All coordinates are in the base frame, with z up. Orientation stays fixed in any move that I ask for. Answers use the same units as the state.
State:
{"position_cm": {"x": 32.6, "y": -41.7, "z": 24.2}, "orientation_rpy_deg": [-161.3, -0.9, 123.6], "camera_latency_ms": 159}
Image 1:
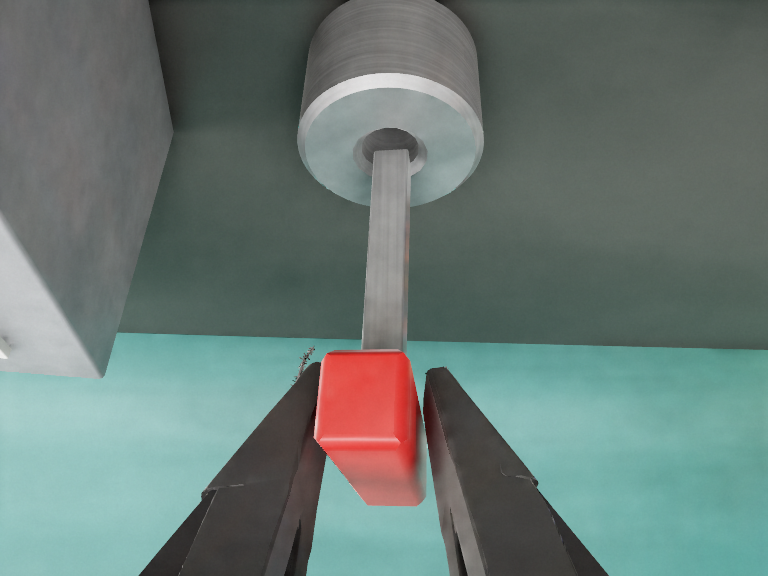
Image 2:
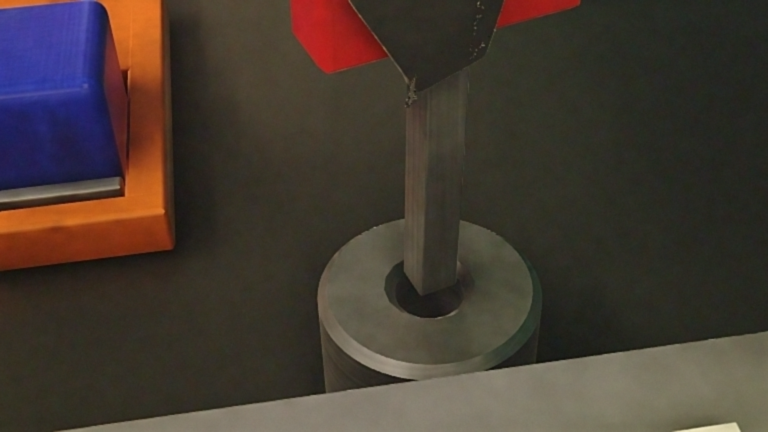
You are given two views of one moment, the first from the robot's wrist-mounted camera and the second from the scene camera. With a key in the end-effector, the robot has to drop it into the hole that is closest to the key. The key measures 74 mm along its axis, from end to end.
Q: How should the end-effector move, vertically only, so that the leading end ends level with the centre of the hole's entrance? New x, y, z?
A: {"x": 32.6, "y": -41.7, "z": 24.1}
